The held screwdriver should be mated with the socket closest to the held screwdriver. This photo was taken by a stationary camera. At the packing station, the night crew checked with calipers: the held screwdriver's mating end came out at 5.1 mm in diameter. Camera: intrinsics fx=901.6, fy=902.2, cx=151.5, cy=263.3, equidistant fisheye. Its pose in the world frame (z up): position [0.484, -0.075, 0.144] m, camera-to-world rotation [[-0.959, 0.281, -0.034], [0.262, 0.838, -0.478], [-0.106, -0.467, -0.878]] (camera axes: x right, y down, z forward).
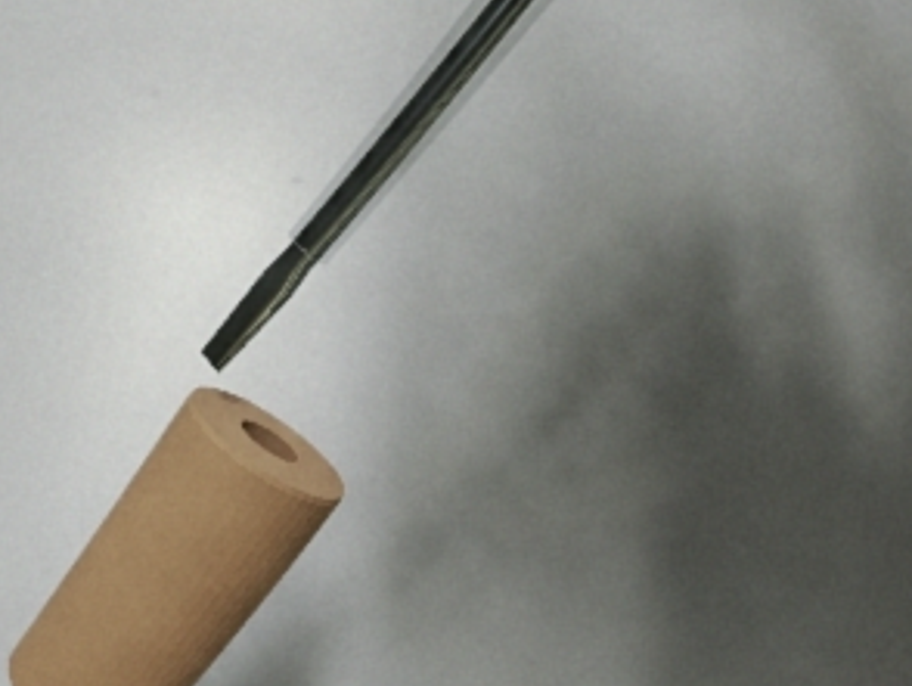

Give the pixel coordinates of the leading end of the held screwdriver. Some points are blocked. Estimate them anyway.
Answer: [209, 362]

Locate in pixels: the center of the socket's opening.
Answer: [269, 440]

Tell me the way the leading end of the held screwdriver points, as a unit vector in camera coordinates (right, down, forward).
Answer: [-0.61, 0.75, 0.24]

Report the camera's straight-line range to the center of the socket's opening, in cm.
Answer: 8.1 cm

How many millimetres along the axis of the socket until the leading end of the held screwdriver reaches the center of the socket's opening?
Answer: 2.5 mm

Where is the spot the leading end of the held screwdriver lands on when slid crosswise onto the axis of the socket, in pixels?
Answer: [285, 419]

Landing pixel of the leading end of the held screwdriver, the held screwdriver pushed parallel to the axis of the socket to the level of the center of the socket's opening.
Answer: [195, 383]

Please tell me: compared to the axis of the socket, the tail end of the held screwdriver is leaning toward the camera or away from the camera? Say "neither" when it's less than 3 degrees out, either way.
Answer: neither

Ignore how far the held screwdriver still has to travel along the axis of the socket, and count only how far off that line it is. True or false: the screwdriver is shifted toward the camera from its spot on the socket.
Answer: False

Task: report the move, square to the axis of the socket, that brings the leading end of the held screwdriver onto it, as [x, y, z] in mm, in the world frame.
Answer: [-4.8, 7.2, -0.2]

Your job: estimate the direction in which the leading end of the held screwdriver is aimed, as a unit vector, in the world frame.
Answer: [0.79, 0.36, -0.50]

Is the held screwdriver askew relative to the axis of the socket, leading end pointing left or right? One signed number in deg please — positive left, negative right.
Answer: 7.2

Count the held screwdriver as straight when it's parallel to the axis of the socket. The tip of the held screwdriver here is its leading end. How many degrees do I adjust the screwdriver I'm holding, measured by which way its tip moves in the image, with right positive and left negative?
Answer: 7.2°
